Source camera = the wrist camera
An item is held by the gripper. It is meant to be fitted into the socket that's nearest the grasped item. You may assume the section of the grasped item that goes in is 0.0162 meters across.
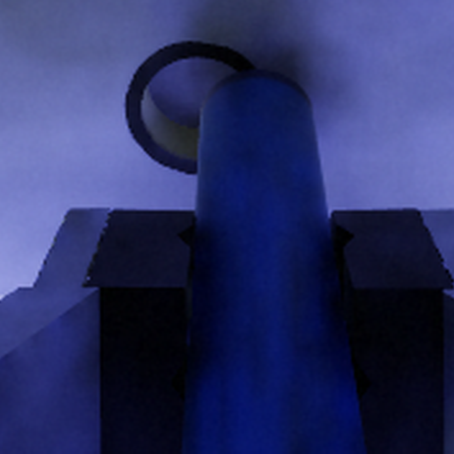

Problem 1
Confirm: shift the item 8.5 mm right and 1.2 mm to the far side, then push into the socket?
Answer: Not yet. That move goes the wrong way. Tilt the item's rear end 7° to the near side, pivoting on its leading end. Move the item 8.5 mm left and 1.2 mm to the far side. Then push it straight in.
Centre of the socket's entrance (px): [198, 110]
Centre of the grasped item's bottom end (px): [256, 113]
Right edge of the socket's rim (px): [256, 110]
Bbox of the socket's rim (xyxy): [141, 57, 255, 160]
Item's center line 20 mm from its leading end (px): [261, 231]
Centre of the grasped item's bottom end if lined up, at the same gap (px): [198, 121]
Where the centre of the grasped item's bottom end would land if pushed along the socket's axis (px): [255, 102]
